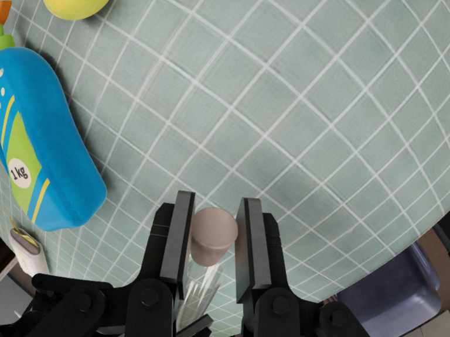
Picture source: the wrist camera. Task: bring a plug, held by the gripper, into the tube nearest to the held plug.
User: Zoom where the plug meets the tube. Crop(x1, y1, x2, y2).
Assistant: crop(140, 190, 270, 320)
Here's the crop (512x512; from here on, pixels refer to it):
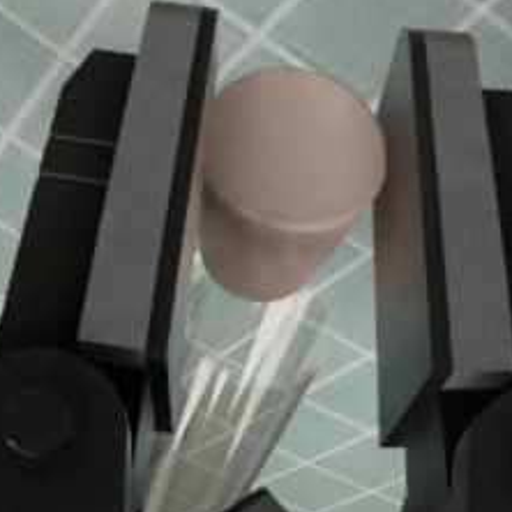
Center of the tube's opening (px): (259, 319)
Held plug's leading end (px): (259, 248)
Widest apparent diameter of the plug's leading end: 123 px
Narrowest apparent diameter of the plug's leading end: 109 px
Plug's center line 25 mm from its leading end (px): (291, 154)
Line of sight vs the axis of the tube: 35°
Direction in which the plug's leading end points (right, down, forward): [-0.20, 0.69, 0.69]
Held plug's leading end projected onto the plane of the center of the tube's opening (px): (251, 268)

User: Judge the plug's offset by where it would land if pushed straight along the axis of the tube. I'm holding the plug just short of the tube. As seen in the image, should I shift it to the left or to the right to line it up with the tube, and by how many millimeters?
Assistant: To the right, 3.3 mm

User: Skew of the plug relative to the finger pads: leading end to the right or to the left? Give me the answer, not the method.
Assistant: Left

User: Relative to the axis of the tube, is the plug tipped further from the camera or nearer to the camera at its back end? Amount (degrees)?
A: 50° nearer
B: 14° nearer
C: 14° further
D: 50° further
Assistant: B

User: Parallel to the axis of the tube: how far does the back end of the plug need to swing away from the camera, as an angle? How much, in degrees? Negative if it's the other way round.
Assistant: 14

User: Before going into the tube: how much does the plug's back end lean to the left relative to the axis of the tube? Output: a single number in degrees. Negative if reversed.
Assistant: 0

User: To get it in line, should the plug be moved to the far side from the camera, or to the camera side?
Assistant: To the camera side, 7.2 mm.

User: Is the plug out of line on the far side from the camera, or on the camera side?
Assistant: On the far side from the camera, 7.2 mm.
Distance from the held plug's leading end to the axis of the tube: 7.9 mm
